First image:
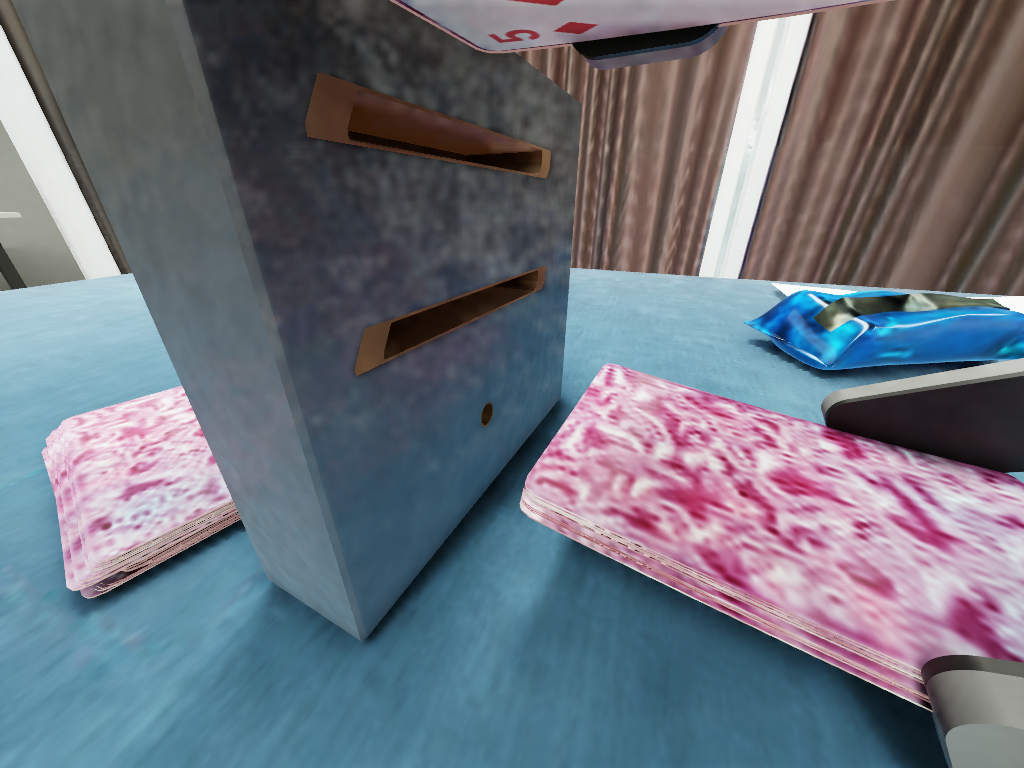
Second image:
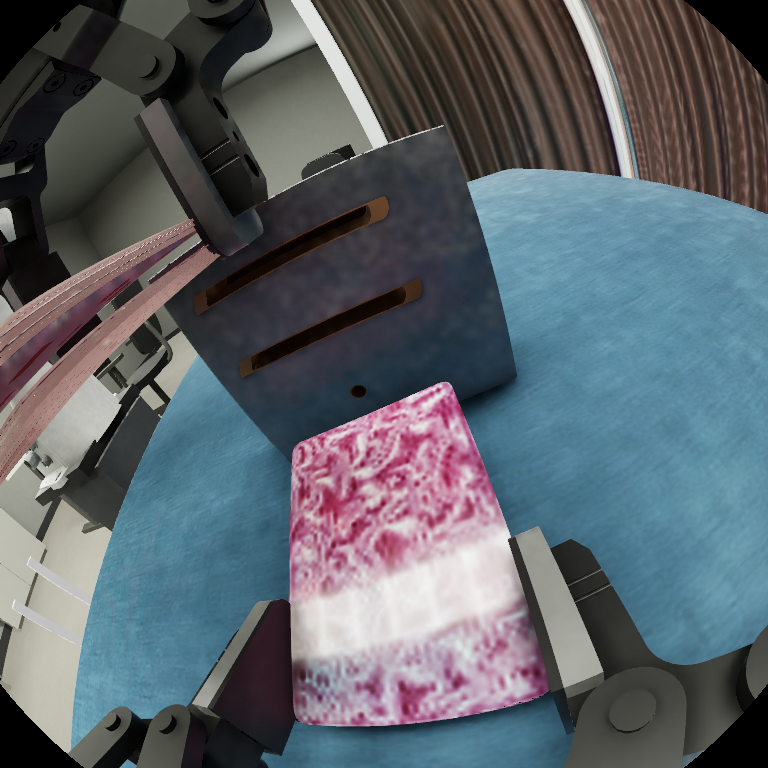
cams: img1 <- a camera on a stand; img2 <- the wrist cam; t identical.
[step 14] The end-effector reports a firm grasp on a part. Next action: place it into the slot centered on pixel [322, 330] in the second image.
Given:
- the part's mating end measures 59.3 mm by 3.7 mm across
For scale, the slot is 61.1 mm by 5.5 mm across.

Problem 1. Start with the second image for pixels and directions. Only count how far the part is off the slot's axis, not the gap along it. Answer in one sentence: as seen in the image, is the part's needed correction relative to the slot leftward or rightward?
Its needed correction is leftward.

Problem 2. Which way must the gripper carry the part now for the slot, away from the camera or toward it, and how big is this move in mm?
Toward the camera, 21.3 mm.

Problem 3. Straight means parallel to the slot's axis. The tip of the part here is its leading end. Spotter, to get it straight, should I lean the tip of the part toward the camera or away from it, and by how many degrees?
Away from the camera, 5.2°

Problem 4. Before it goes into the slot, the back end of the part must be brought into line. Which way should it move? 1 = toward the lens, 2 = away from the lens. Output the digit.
1

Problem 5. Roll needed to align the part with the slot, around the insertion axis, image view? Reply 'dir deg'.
cw 3.0

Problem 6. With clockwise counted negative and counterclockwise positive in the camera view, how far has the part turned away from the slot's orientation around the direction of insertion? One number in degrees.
+3.0°

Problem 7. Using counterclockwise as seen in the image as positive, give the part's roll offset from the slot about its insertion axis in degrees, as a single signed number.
3.0
